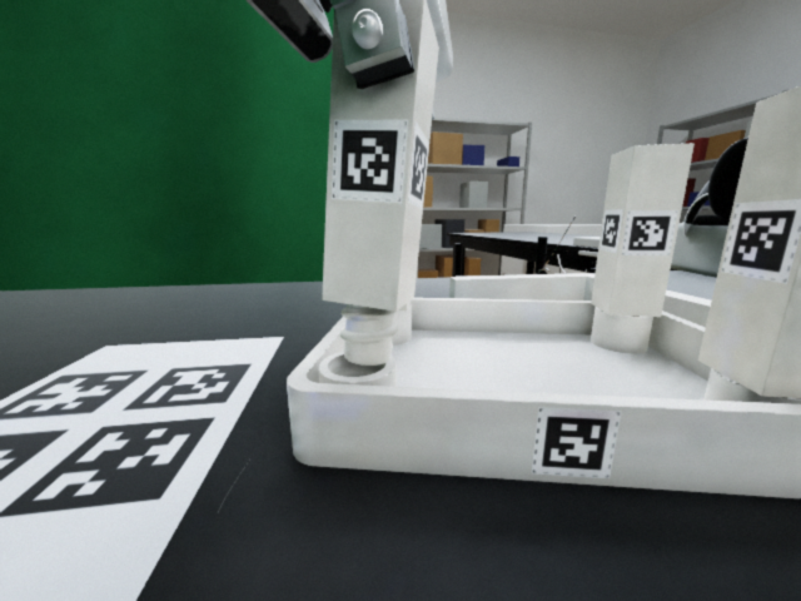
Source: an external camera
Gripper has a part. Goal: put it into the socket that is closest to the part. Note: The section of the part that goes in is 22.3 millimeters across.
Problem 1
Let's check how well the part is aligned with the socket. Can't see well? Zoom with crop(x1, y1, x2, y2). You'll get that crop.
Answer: crop(240, 180, 520, 460)
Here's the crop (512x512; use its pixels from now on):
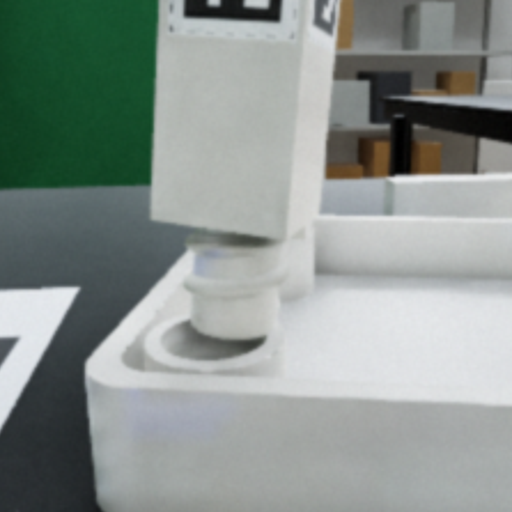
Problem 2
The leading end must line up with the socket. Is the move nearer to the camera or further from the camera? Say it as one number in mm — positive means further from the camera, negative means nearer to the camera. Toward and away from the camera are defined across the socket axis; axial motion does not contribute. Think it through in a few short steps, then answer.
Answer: Leading end at (233, 324), socket at (214, 335)
Gap along the axis ≈ 1.4 mm
Pushed straight in, it lands at (233, 329)
Its miss has a component of 4.8 px further from the camera
Scale that way ≈ 1.77 px/mm
Offset = 4.8 / 1.77 = 2.7 mm
So: -2.7
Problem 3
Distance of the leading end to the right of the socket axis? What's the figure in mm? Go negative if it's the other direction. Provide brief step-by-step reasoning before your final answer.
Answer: Leading end at (233, 324), socket at (214, 335)
Gap along the axis ≈ 1.4 mm
Pushed straight in, it lands at (233, 329)
Its miss has a component of 18.9 px to the right
Scale that way ≈ 4.3 px/mm
Offset = 18.9 / 4.3 = 4.4 mm
So: 4.4
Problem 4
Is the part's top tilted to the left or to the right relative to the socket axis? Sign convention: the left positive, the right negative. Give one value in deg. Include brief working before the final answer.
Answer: Leading end at (233, 324)
50 mm back along its center line: (248, 110)
If it were straight, that would be at (227, 109)
The difference has a component of 21.7 px to the right
At about 4.6 px/mm, that's 21.7 / 4.6 = 4.7 mm
Its top leans asin(4.7 / 50) = 5° that way, so its leading end points to the left
So: -5
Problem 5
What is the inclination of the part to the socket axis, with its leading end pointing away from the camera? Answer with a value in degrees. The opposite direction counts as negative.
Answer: -1
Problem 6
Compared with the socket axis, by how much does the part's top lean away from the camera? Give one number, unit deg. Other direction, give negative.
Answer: 1
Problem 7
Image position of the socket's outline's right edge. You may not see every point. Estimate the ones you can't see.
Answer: (267, 332)
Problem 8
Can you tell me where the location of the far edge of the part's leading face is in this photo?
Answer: (231, 309)
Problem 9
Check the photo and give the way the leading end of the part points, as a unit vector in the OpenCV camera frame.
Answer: [-0.09, 0.98, 0.20]
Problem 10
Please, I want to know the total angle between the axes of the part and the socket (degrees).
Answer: 6
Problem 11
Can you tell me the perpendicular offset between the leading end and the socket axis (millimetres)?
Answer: 5.2
